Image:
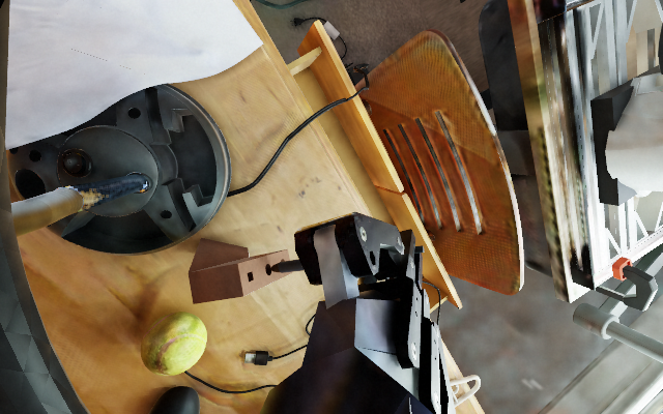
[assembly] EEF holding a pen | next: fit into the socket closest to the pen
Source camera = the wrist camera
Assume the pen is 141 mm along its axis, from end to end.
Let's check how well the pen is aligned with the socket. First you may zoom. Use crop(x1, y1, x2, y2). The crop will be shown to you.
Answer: crop(220, 220, 330, 330)
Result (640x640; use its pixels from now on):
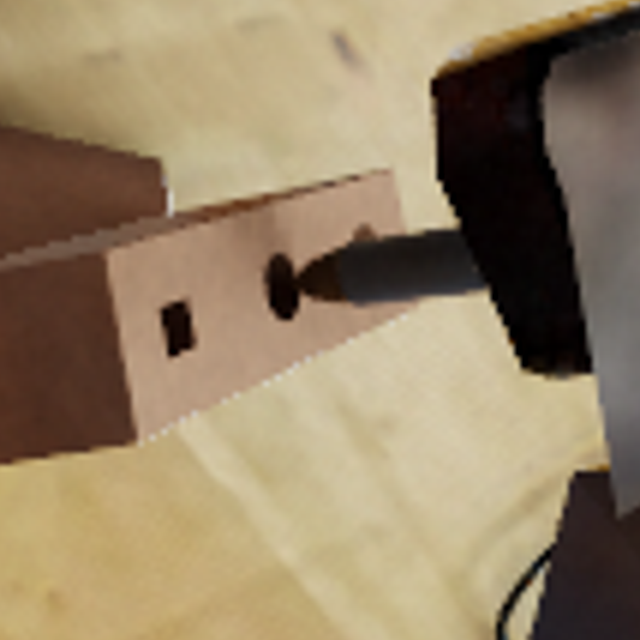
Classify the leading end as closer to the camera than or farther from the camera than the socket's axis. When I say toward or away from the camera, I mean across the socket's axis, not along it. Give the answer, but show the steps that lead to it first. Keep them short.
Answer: Leading end at (299, 281), socket at (282, 287)
Gap along the axis ≈ 1.1 mm
Pushed straight in, it lands at (294, 282)
Its miss has a component of 11.8 px farther from the camera
Scale that way ≈ 3.37 px/mm
Offset = 11.8 / 3.37 = 3.5 mm
Final answer: Farther
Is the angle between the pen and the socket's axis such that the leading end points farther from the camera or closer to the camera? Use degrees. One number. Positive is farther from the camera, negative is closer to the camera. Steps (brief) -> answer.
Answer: If it were straight, the pen would be seen about 59° from end-on
It's seen about 45° from end-on
Its rear end leans 59 - 45 = 14° closer to the camera, so its leading end points farther from the camera
Final answer: +14
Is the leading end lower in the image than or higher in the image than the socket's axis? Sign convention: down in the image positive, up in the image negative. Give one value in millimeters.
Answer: -0.4
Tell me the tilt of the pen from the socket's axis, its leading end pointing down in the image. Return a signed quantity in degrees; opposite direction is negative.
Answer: -2
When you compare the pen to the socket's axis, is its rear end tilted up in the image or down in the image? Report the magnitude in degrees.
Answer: 2° down
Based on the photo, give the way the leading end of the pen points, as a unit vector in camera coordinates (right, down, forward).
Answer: [-0.83, 0.21, 0.52]
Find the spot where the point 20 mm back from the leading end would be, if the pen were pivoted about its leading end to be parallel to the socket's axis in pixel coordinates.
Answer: (410, 261)
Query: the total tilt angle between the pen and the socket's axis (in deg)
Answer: 14
